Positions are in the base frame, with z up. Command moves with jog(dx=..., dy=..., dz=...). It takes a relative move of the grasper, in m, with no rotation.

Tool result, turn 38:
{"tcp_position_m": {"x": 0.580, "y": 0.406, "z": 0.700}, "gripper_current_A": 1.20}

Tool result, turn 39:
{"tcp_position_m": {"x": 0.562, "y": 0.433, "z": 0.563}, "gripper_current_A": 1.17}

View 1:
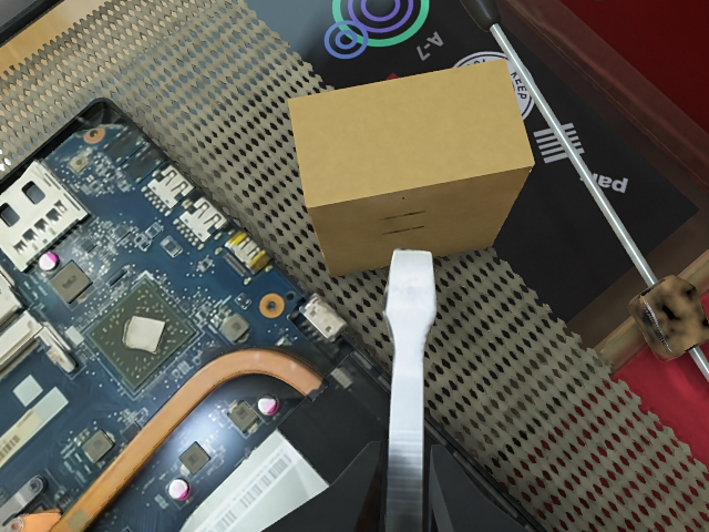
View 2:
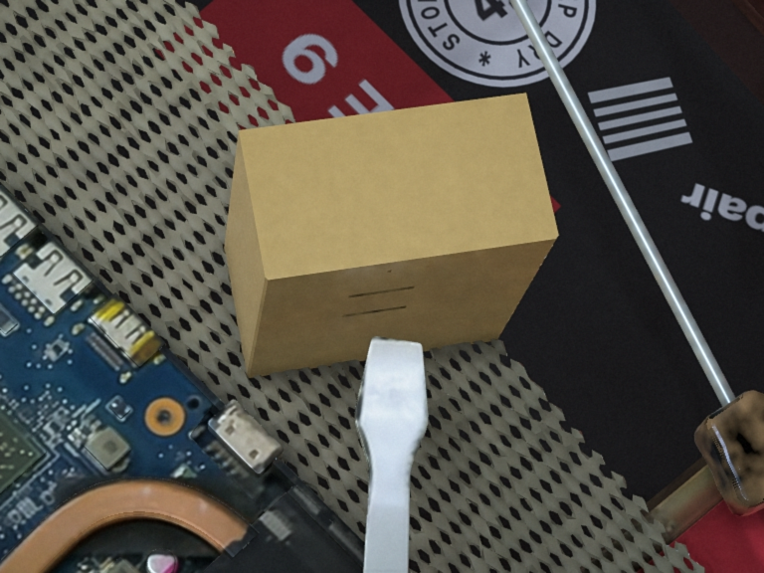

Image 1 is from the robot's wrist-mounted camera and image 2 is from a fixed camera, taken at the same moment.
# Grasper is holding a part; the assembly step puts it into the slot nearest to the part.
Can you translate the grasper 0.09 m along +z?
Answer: jog(dx=0.000, dy=0.000, dz=0.090)
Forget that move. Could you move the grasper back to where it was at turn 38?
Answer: jog(dx=0.018, dy=-0.027, dz=0.137)
